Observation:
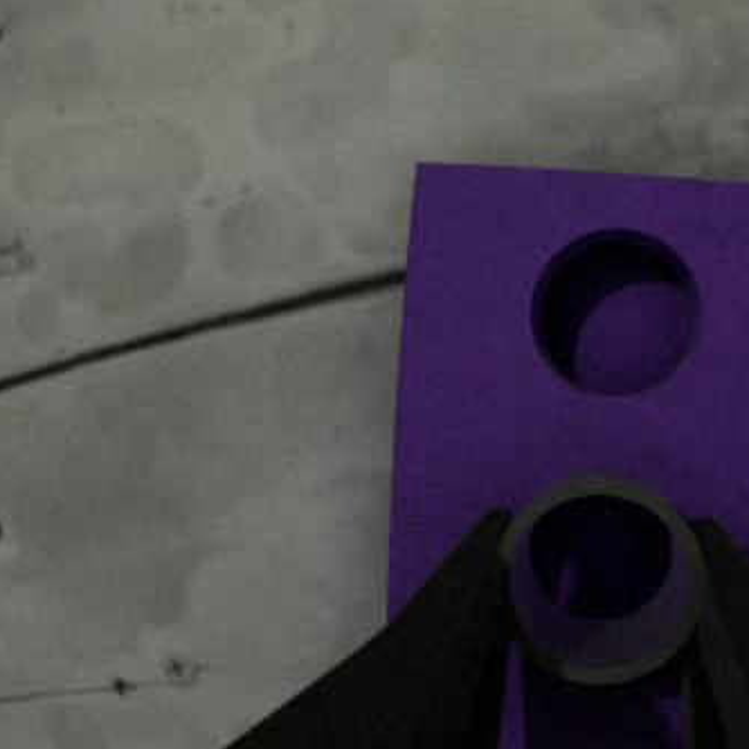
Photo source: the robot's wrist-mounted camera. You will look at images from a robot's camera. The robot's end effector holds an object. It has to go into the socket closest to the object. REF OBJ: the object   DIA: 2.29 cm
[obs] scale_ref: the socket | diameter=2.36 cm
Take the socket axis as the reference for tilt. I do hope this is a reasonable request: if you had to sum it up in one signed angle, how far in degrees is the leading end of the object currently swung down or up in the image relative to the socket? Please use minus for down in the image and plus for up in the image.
-4°

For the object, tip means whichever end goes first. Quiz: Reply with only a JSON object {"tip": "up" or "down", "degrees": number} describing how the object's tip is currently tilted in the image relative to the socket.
{"tip": "down", "degrees": 4}

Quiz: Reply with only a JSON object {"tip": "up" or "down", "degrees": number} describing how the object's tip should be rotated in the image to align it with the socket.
{"tip": "up", "degrees": 4}

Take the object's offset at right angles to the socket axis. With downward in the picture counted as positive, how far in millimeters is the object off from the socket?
-5 mm

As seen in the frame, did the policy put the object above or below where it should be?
Above
